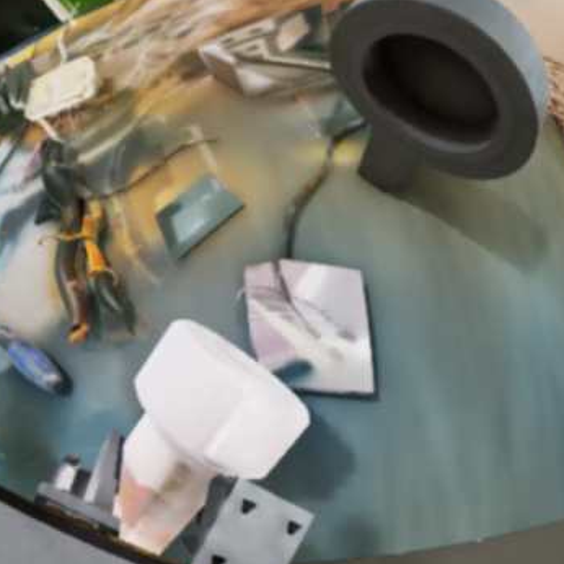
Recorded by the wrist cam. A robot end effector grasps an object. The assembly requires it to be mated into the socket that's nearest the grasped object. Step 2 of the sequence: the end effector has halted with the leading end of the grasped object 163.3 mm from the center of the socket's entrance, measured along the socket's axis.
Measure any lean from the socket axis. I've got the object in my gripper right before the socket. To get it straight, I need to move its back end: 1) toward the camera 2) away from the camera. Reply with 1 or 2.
1

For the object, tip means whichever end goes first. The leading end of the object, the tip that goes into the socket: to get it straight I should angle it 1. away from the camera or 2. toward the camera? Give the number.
1

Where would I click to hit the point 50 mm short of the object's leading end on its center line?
(182, 450)

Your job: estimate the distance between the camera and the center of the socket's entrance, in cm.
22.6 cm

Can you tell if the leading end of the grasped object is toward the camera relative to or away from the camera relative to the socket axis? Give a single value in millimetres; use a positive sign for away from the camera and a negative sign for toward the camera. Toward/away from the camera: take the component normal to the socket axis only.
16

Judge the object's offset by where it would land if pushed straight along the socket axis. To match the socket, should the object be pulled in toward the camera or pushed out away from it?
Pulled in

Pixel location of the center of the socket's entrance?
(428, 96)

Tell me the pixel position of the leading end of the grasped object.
(247, 364)

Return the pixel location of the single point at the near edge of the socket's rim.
(456, 51)

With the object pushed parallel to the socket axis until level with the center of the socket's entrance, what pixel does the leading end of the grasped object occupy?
(418, 114)
